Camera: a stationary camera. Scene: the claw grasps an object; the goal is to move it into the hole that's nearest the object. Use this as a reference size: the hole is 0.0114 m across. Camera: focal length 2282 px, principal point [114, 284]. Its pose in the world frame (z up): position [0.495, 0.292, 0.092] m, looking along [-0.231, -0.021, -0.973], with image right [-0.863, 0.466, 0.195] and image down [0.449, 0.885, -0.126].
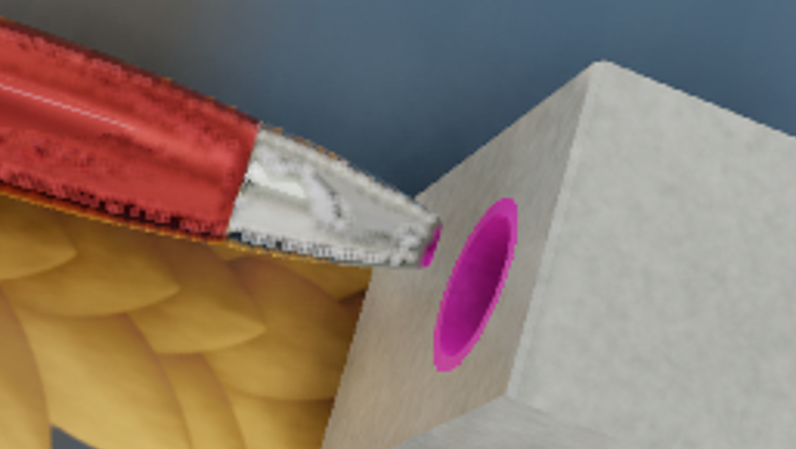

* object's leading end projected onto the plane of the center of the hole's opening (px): [473, 258]
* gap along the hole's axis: 3 mm
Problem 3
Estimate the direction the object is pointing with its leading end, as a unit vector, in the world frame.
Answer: [-0.67, 0.71, 0.19]
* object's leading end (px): [435, 244]
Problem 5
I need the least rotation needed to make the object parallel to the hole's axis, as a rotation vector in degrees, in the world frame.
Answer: [-8, -7, -1]
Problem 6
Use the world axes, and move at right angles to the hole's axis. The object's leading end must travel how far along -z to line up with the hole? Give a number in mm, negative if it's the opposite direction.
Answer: -2
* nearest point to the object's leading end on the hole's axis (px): [436, 270]
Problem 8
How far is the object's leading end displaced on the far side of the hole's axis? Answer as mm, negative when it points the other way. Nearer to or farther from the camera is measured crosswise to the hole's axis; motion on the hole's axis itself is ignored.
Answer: 3
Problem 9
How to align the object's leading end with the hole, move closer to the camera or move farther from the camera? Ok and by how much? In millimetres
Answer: closer, 3 mm
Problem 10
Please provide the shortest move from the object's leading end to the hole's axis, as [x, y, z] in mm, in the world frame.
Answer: [1.8, 1.6, 2.3]
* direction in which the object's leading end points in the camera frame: [0.95, 0.31, -0.04]
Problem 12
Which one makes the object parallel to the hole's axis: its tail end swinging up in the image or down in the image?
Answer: up
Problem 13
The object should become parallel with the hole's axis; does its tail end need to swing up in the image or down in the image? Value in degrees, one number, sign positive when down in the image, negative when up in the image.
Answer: -3.5
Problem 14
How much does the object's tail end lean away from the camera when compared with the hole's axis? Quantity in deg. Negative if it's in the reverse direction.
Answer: 10.4
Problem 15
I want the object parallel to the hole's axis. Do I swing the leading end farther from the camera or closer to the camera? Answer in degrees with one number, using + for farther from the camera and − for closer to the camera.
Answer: 10.4
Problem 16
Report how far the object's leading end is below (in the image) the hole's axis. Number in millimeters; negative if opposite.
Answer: -2
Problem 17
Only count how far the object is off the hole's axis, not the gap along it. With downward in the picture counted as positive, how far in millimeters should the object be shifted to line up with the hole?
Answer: +2 mm
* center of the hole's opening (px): [474, 284]
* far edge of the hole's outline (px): [454, 276]
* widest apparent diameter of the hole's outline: 153 px
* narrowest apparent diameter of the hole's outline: 44 px
